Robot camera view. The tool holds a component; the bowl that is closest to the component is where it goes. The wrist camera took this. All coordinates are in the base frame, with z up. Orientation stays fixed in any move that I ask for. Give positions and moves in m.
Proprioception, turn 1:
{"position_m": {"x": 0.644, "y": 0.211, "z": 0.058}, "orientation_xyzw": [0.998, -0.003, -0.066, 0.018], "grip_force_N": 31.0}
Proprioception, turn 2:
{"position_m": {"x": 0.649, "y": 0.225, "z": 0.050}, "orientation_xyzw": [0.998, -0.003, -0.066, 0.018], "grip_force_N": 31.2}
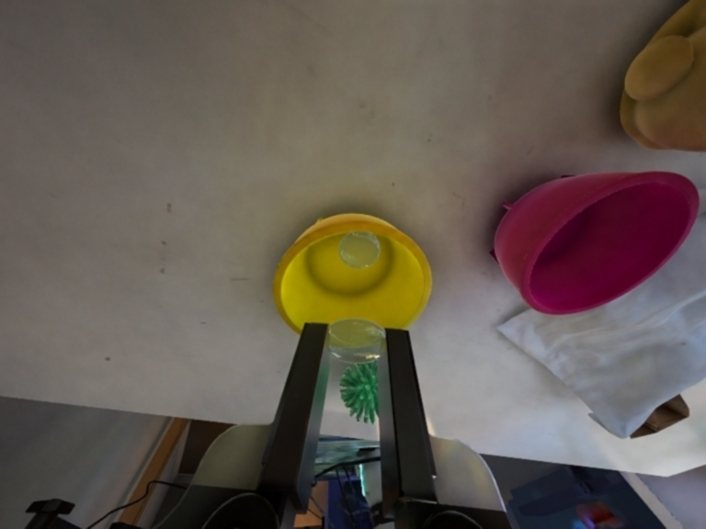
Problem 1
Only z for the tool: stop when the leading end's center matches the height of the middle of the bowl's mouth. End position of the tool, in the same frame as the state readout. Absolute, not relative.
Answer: {"x": 0.649, "y": 0.225, "z": 0.035}
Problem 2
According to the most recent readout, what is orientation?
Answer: [0.998, -0.003, -0.066, 0.018]
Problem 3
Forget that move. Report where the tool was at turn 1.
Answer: {"x": 0.644, "y": 0.211, "z": 0.058}
